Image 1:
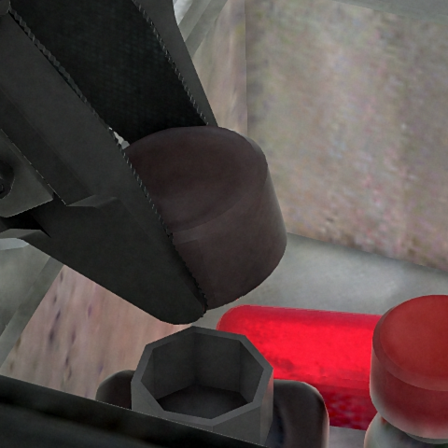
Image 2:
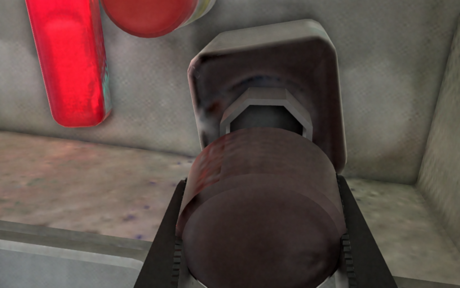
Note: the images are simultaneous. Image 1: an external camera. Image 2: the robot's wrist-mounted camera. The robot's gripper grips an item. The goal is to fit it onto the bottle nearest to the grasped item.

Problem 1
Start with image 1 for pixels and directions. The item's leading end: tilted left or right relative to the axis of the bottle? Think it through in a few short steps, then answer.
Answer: Leading end at (199, 255)
10 mm back along its center line: (183, 205)
If it were straight, that would be at (199, 205)
The difference has a component of 15.6 px left
At about 6.69 px/mm, that's 15.6 / 6.69 = 2.3 mm
Its tail end leans asin(2.3 / 10) = 13° that way, so its leading end points right
Final answer: right
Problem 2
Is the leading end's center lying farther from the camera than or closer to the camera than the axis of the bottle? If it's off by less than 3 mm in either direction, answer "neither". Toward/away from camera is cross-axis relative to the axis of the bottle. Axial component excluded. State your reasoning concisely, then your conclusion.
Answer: Image 1: leading end at (199, 255), bottle at (202, 374)
Image 2: leading end at (261, 190), bottle at (265, 143)
Let g be the gap along the axis, d the offset away from image 1's camera, and s the offset to the right in image 1
s ≈ -0.3 mm
In image 1 it looks 18.1 mm out along the axis: 0.71 g + 0.7 d = 18.1
In image 2 it looks -0.2 mm across the axis (right is positive): -0.96 d - 0.28 s = -0.2
Solving: g = 25.2 mm, d = 0.3 mm
Final answer: neither
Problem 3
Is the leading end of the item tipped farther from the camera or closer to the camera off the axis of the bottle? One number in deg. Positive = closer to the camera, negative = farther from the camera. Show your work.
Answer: Leading end at (199, 255)
10 mm back along its center line: (183, 205)
If it were straight, that would be at (199, 205)
The difference has a component of 1.3 px farther from the camera
At about 4.4 px/mm, that's 1.3 / 4.4 = 0.3 mm
Its tail end leans asin(0.3 / 10) = 2° that way, so its leading end points closer to the camera
Final answer: 2
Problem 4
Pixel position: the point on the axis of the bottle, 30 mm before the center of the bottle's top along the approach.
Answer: (201, 232)
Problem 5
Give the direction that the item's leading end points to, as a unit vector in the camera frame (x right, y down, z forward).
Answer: [0.25, 0.76, 0.60]
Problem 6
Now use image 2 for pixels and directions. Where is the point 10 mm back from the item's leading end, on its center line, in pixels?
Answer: (262, 227)
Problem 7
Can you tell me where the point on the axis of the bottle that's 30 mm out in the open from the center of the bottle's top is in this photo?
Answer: (262, 199)
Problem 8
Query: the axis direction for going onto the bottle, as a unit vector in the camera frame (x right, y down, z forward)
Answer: [0.08, -0.32, 0.94]
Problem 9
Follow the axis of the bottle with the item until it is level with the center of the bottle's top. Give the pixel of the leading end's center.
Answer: (264, 145)
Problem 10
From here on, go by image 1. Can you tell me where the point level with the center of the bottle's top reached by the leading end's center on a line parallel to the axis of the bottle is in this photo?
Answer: (200, 373)
